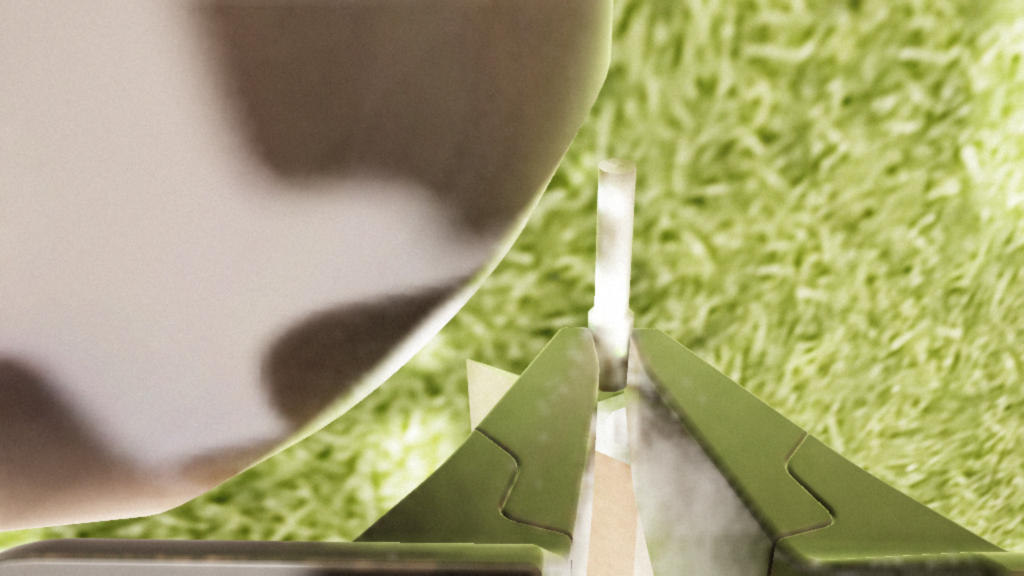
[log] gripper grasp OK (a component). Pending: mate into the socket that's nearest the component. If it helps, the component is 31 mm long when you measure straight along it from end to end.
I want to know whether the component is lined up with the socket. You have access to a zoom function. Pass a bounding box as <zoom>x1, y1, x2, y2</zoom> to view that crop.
<zoom>380, 100, 770, 490</zoom>
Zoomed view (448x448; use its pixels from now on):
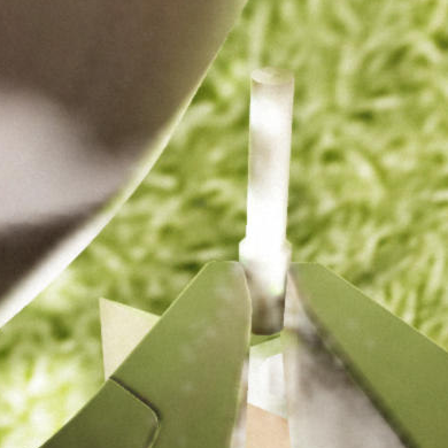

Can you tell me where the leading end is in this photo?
[262, 319]

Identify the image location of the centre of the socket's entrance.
[295, 375]

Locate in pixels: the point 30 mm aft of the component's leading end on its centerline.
[272, 85]

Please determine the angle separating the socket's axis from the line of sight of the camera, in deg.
48°

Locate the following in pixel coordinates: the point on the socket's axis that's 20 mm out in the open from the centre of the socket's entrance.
[305, 232]

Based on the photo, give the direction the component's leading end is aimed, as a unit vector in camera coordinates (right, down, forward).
[0.03, 0.84, 0.54]

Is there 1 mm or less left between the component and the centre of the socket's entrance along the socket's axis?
No

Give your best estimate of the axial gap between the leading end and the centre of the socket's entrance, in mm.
5.3 mm

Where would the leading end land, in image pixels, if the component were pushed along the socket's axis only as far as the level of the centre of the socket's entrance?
[261, 354]

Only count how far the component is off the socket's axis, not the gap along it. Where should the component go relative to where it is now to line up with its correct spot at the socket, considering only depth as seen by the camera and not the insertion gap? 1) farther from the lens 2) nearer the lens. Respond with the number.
2

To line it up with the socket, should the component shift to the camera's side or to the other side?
the camera's side

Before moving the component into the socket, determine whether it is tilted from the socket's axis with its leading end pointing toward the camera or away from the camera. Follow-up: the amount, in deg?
0°
